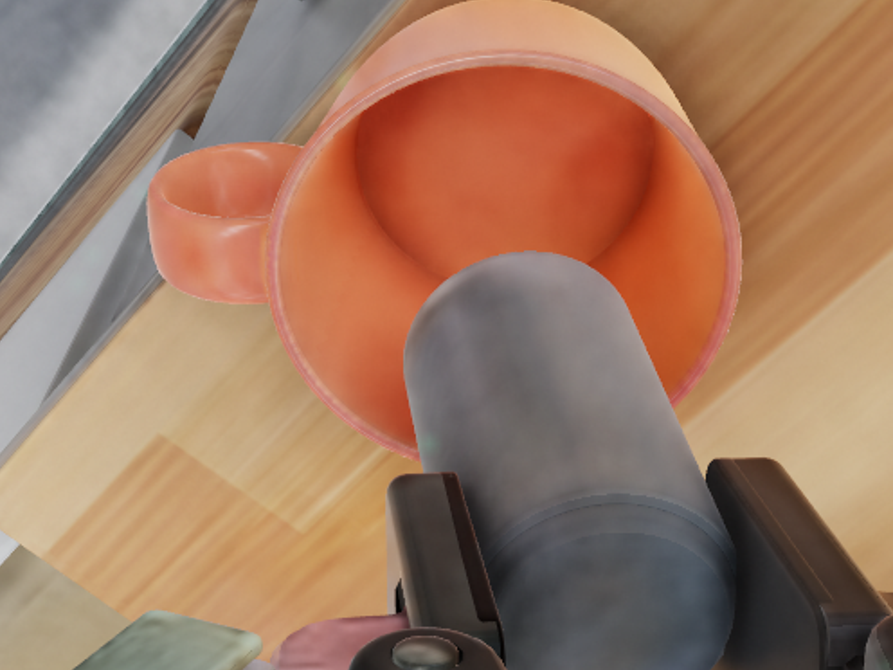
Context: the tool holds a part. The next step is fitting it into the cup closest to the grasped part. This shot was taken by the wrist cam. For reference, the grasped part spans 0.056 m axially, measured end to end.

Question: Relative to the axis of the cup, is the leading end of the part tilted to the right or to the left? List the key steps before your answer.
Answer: Leading end at (518, 354)
50 mm back along its center line: (596, 601)
If it were straight, that would be at (513, 608)
The difference has a component of 83.0 px to the right
At about 10.5 px/mm, that's 83.0 / 10.5 = 7.9 mm
Its tail end leans asin(7.9 / 50) = 9° that way, so its leading end points to the left
Answer: left

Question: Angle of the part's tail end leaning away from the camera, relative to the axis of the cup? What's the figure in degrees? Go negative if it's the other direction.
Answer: -1

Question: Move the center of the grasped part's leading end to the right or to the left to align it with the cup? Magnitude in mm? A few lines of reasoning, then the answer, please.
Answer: Leading end at (518, 354), cup at (498, 280)
Gap along the axis ≈ 7.4 mm
Pushed straight in, it lands at (518, 325)
Its miss has a component of 21.8 px to the right
Scale that way ≈ 8.13 px/mm
Offset = 21.8 / 8.13 = 2.7 mm
Answer: left, 2.7 mm

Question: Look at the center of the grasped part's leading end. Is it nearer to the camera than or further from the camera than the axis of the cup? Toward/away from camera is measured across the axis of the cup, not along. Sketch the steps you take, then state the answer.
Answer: Leading end at (518, 354), cup at (498, 280)
Gap along the axis ≈ 7.4 mm
Pushed straight in, it lands at (518, 325)
Its miss has a component of 44.9 px further from the camera
Scale that way ≈ 7.16 px/mm
Offset = 44.9 / 7.16 = 6.3 mm
Answer: further
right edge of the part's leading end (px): (633, 348)
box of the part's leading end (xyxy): [403, 248, 633, 453]
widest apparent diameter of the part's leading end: 234 px
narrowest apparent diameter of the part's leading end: 200 px
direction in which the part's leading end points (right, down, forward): [-0.02, -0.53, 0.84]
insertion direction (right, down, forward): [0.14, -0.55, 0.82]
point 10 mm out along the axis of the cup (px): (496, 318)
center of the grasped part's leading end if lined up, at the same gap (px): (497, 308)
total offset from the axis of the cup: 6.8 mm
